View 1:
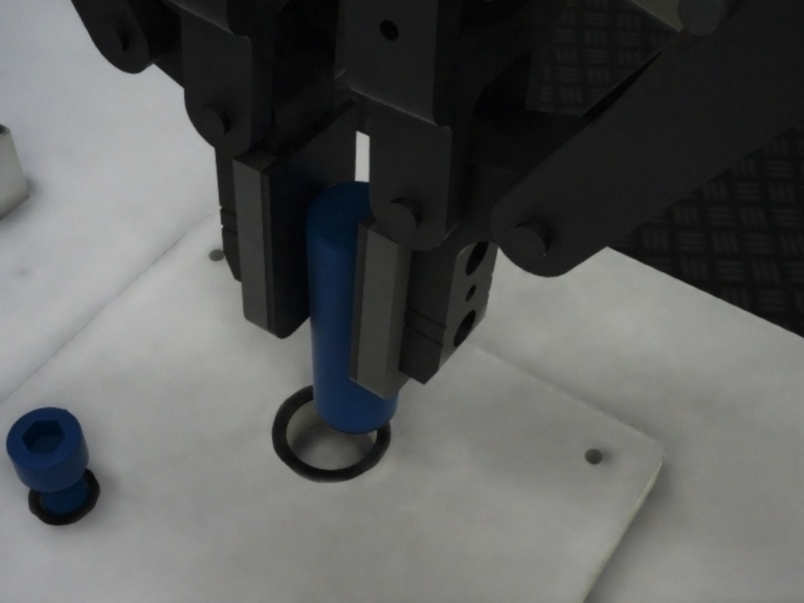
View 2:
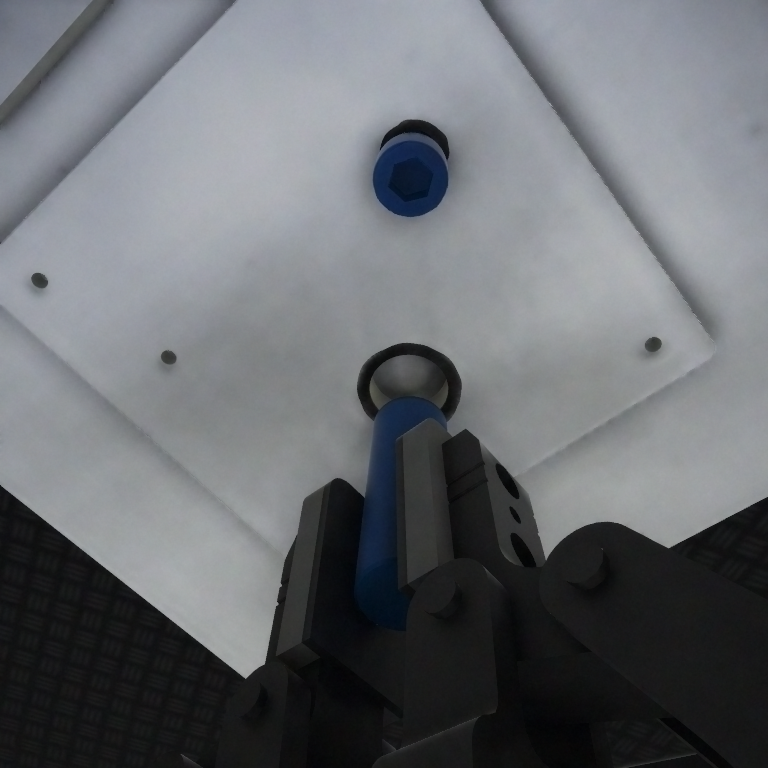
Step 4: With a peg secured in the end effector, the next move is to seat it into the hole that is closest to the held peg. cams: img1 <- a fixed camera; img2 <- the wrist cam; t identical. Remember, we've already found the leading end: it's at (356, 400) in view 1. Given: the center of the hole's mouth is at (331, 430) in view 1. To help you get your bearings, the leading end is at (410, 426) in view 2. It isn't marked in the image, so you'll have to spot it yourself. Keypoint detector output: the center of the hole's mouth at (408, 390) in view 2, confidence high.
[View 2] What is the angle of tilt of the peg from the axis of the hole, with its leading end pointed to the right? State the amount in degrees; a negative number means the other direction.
0
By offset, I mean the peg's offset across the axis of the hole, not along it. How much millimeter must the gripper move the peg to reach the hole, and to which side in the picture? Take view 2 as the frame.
0.6 mm to the left
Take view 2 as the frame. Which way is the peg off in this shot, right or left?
It's off to the right.
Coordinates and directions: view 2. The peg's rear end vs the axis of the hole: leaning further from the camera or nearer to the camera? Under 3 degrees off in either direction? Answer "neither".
neither
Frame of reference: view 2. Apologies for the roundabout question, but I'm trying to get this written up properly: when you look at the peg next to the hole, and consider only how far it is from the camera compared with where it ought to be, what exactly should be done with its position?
Move it closer to the camera
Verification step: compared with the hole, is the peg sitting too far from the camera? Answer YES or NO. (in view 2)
YES
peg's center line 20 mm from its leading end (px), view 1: (356, 333)
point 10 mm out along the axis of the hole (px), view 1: (330, 400)
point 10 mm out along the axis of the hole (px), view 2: (407, 413)
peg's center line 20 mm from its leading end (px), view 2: (408, 483)
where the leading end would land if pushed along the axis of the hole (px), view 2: (410, 409)
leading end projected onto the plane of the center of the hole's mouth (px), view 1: (356, 422)
